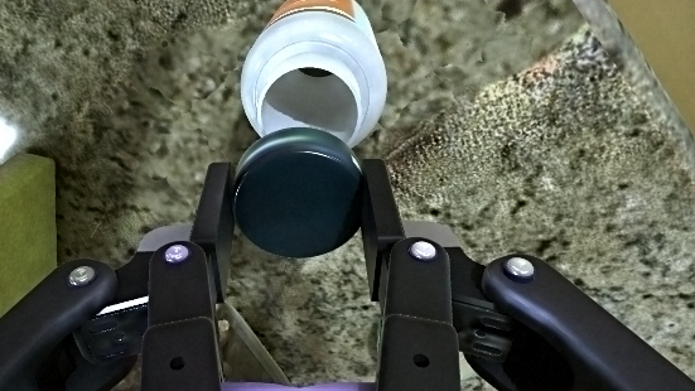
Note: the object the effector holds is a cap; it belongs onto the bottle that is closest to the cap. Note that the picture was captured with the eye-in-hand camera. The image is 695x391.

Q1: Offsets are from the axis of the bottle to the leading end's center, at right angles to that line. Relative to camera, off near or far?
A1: Far
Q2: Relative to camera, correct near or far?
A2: Near
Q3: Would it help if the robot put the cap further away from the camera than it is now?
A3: No
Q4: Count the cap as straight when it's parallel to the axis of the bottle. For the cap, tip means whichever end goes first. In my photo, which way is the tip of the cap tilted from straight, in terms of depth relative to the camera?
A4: Toward the camera
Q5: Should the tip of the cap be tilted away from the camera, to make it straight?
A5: Yes
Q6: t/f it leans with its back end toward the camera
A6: false
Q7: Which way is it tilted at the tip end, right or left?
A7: left
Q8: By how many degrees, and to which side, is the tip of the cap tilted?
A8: 7° to the left
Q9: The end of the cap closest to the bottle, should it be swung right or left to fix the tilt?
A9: It should be swung right.
